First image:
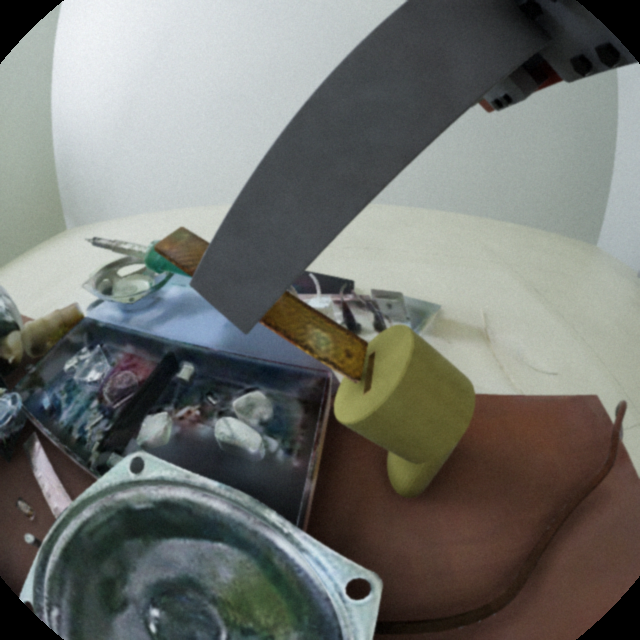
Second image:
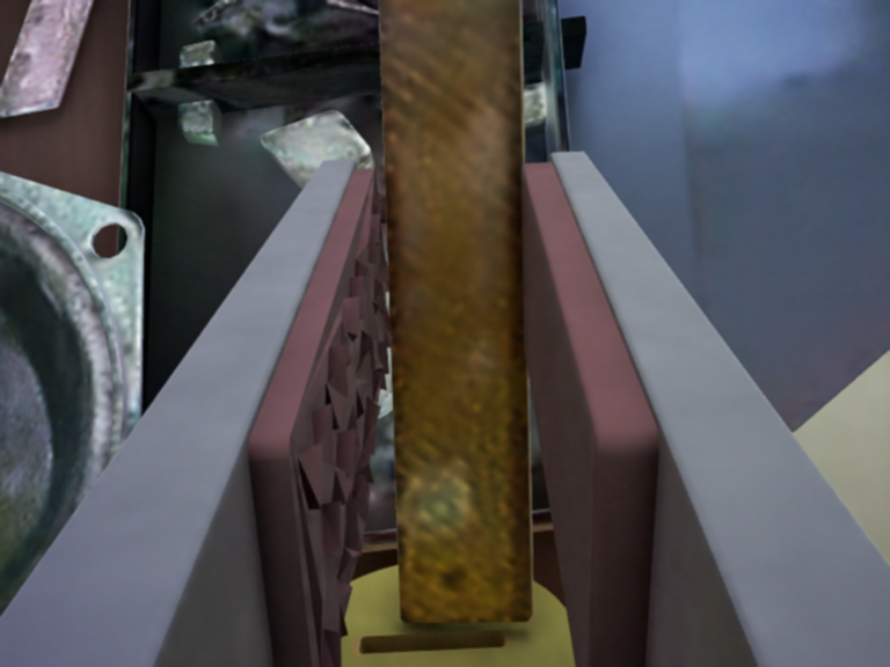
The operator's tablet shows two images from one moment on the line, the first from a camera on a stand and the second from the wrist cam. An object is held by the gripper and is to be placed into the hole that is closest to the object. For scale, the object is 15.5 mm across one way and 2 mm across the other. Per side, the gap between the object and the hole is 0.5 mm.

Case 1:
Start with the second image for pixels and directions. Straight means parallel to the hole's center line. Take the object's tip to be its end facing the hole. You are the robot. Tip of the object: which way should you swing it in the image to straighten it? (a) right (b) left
a
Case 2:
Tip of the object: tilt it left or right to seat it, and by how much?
Right by 1.9°
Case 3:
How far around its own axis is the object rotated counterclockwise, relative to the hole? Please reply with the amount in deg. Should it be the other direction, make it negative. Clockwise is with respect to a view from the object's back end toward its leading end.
-10.4
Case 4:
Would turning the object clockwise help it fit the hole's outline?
No.
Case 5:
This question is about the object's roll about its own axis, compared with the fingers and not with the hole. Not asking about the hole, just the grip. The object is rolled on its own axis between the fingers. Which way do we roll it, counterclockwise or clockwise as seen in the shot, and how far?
Counterclockwise, 10.2°
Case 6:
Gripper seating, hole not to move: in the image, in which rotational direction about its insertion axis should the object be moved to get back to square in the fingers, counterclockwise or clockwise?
Counterclockwise
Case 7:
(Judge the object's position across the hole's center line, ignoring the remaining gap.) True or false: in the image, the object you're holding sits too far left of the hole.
False
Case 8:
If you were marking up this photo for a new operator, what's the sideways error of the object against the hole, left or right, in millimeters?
Right, 4 mm
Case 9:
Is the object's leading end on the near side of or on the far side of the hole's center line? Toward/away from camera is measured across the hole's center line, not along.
far side
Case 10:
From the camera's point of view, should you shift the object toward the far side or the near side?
The near side
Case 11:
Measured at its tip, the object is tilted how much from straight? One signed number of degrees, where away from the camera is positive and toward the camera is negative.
-5.9°
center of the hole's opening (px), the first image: (369, 371)
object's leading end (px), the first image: (364, 364)
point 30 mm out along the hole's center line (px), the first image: (283, 309)
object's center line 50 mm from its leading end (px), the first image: (222, 274)
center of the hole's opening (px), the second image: (432, 641)
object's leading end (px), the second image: (465, 624)
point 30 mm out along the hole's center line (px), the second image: (412, 401)
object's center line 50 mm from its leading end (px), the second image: (450, 188)
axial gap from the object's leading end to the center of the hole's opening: 1 mm
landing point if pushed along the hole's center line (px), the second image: (465, 630)
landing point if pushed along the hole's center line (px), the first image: (367, 365)
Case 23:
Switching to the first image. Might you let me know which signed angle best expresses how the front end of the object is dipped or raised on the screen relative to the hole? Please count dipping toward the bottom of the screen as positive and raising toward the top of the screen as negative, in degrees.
-3.9°
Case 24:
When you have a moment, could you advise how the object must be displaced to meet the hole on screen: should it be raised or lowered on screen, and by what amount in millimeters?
Lowered, 1 mm
